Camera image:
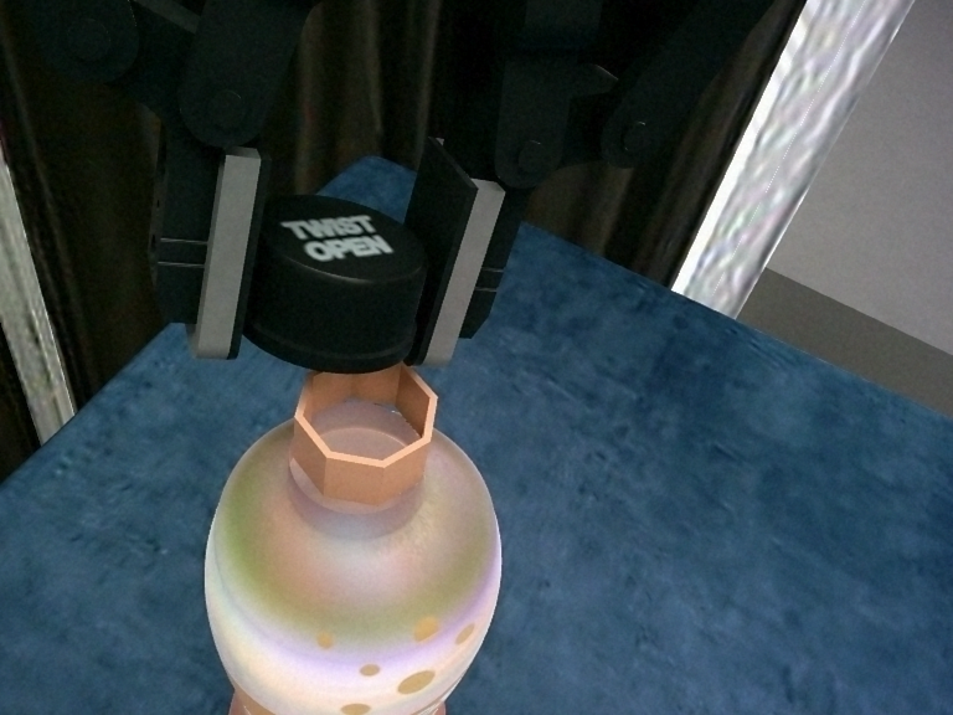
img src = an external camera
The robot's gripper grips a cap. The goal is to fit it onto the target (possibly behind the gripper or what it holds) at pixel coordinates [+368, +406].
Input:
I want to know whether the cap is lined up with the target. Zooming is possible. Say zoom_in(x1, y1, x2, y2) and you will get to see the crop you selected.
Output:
zoom_in(60, 150, 480, 570)
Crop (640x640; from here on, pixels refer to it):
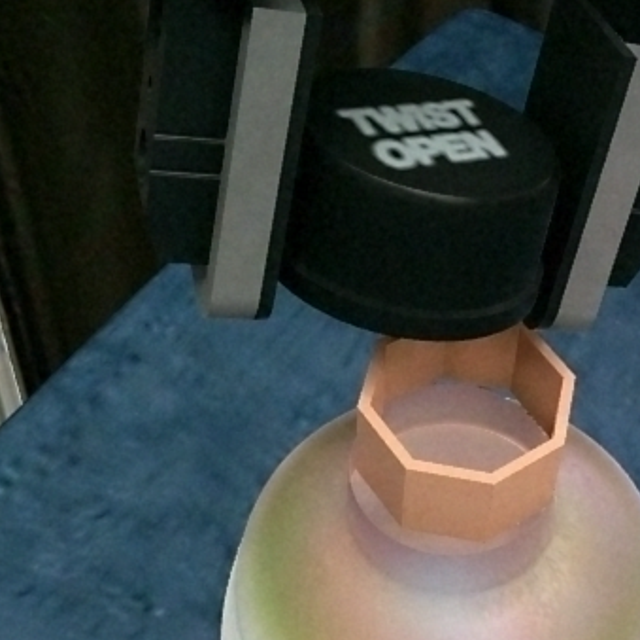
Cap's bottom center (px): (401, 258)
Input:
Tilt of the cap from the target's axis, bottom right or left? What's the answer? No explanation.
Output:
Left
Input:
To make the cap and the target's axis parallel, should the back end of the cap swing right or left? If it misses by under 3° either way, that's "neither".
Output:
Left
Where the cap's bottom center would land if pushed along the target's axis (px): (395, 348)
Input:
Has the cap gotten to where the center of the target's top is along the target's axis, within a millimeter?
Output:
No
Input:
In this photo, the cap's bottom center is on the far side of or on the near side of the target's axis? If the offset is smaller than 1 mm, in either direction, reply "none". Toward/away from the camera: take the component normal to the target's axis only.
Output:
Far side
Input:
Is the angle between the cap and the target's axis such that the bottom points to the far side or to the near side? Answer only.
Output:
Near side
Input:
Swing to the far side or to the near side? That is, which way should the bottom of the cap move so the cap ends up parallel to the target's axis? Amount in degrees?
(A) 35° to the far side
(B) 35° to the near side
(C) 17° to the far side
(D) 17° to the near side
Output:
C
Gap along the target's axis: 17 mm
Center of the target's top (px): (469, 390)
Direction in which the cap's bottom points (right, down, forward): [-0.29, 0.81, 0.51]
